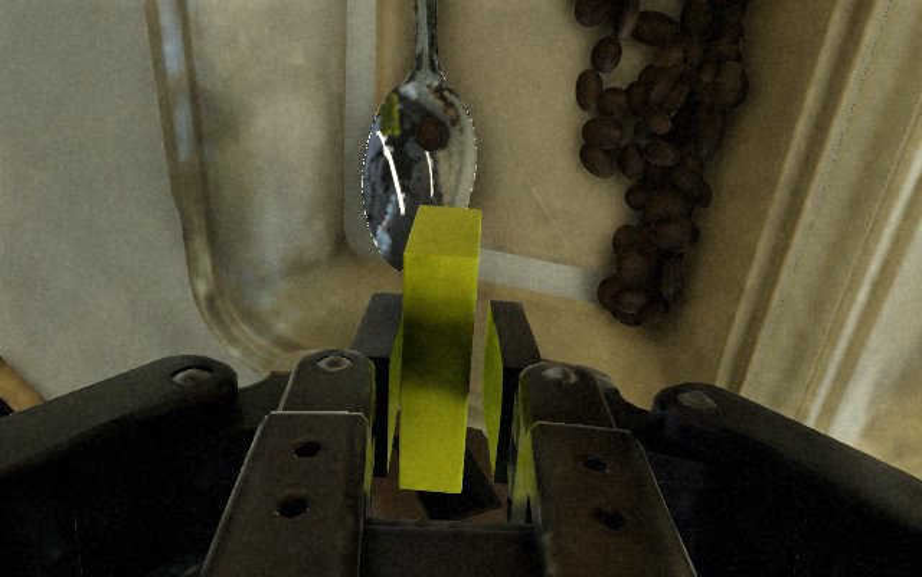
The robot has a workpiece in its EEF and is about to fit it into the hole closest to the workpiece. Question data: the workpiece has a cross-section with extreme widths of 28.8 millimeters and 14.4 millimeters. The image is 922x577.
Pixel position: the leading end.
(434, 450)
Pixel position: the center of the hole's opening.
(443, 470)
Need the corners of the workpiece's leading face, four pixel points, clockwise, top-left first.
(412, 412), (466, 416), (461, 495), (398, 490)
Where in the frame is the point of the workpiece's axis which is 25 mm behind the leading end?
(439, 365)
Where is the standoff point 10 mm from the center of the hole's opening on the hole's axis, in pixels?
(444, 442)
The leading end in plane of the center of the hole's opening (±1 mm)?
no
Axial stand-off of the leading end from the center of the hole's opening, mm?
20.1 mm
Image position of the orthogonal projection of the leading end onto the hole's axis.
(446, 413)
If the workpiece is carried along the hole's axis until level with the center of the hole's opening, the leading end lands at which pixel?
(432, 509)
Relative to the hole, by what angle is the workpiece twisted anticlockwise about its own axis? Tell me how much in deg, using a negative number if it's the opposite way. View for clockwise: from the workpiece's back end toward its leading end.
-26
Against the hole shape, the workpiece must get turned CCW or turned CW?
CCW
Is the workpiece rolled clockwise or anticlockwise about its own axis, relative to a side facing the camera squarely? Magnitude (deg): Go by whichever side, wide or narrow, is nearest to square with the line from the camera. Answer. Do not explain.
3° clockwise
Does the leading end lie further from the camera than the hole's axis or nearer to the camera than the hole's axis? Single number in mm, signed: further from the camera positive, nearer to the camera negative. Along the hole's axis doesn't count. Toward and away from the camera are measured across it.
-14.6
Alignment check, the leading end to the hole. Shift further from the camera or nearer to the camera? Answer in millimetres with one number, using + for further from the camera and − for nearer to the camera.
+14.6
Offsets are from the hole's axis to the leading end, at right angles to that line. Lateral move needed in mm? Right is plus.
2.5 mm
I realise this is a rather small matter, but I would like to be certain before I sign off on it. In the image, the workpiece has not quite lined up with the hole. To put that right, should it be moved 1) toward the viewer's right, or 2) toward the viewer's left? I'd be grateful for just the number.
1
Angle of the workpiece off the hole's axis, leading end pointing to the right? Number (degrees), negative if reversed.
0
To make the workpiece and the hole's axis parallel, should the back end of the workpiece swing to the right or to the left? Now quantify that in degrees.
0°
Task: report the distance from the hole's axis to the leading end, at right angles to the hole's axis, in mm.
14.8
